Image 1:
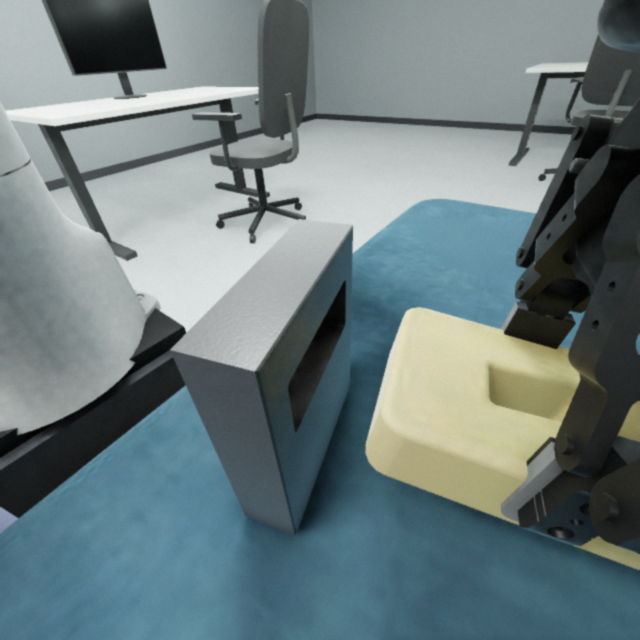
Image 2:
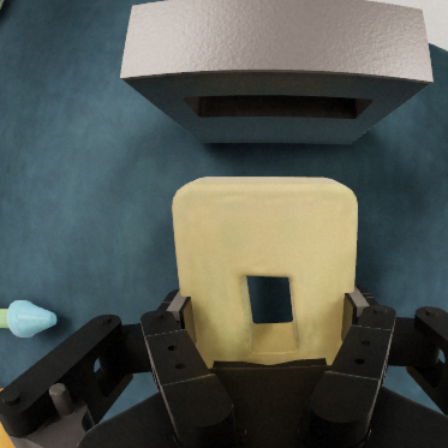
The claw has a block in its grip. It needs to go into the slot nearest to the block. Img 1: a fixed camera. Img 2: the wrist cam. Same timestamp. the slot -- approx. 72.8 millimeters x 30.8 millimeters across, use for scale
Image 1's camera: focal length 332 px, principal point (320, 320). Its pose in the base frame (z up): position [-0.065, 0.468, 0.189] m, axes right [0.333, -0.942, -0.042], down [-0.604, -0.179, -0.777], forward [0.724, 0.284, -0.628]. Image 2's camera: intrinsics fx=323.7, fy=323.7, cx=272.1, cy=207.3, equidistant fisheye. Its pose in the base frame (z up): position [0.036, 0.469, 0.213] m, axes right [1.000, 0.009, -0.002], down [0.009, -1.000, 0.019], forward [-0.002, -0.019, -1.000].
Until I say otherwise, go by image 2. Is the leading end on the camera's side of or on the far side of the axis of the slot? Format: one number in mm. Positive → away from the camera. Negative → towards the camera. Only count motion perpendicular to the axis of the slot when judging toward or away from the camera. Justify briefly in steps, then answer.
Image 2: leading end at (265, 179), slot at (277, 107)
Image 1: leading end at (386, 374), slot at (323, 348)
Let g be the gap along the axis, d the offset away from image 2's camera, and s the offset to the right in image 2
s ≈ -4.8 mm
In image 2 it looks 29.4 mm out along the axis: 0.96 g + 0.29 d + 0.01 s = 29.4
In image 1 it looks 5.2 mm across the axis (down is positive): 0.7 d - 0.71 s = 5.2
Solving: g = 29.9 mm, d = 2.6 mm
=> 2.6
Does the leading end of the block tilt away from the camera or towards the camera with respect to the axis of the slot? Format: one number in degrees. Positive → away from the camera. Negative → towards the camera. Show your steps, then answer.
If it were straight, the block would be seen about 86° from end-on
It's seen about 96° from end-on
Its tail end leans 96 - 86 = 10° away from the camera, so its leading end points towards the camera
=> -10
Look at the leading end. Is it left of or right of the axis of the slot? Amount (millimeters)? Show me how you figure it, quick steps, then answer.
Leading end at (265, 179), slot at (277, 107)
Gap along the axis ≈ 30.0 mm
Pushed straight in, it lands at (266, 108)
Its miss has a component of 11.7 px left
Scale that way ≈ 2.41 px/mm
Offset = 11.7 / 2.41 = 4.9 mm
=> 4.9 mm left
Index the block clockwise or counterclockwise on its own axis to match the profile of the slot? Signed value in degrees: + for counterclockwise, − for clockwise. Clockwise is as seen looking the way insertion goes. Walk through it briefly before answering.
Across its leading end, its midline runs from (189, 179) to (340, 180)
Matched to the slot, that would run from (190, 179) to (341, 180)
So it's rolled about 2° clockwise
=> 2
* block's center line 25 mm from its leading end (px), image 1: (445, 394)
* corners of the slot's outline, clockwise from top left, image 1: (345, 278), (345, 324), (295, 435), (287, 385)
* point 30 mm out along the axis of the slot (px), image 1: (389, 362)
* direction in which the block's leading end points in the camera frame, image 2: [0.01, -0.98, -0.18]
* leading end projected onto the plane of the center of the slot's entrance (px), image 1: (320, 359)
